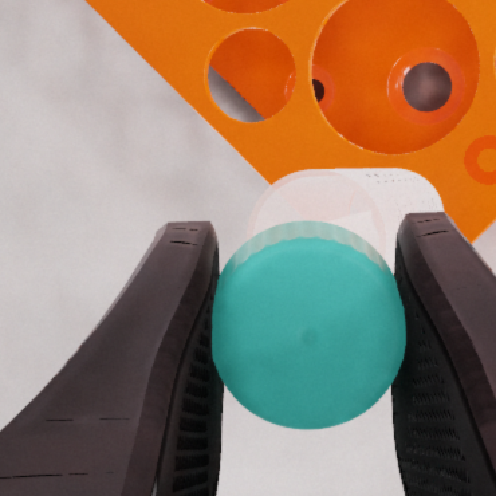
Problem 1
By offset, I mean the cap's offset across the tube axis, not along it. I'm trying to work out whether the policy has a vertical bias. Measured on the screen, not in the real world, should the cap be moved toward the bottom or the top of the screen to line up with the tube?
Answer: Top
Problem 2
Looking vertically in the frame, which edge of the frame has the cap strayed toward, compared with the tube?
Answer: The bottom edge
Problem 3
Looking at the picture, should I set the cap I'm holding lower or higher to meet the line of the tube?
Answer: higher
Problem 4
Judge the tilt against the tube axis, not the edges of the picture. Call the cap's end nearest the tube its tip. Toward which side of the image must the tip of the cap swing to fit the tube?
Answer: Right
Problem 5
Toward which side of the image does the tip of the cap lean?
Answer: Left
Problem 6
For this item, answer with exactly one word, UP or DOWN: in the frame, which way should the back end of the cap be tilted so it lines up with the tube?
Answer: UP
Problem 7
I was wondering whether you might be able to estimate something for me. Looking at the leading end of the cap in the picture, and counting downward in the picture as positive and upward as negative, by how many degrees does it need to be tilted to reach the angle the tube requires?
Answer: +4°
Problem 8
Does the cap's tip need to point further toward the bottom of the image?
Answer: Yes
